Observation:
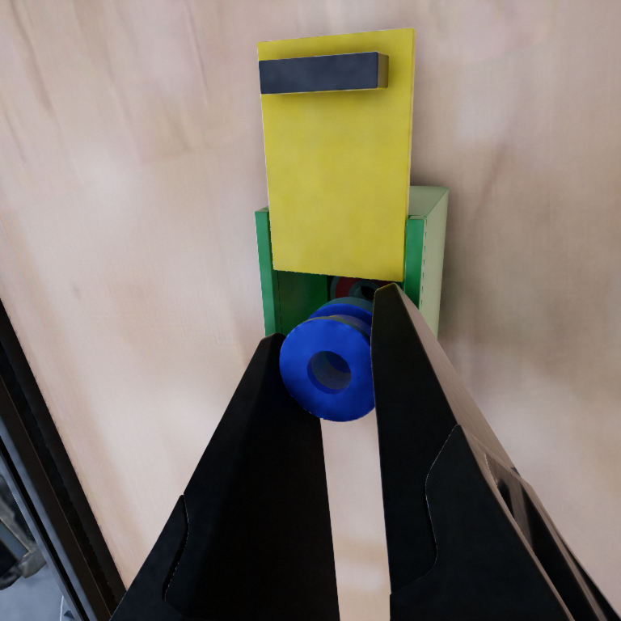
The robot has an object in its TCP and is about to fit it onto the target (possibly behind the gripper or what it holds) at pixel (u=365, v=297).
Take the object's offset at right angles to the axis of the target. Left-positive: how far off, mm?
-3.9 mm
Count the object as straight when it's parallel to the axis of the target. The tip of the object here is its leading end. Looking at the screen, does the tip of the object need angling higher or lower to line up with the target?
Higher
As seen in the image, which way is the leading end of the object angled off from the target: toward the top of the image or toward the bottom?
bottom
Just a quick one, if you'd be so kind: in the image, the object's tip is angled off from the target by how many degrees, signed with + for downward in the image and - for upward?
+5°
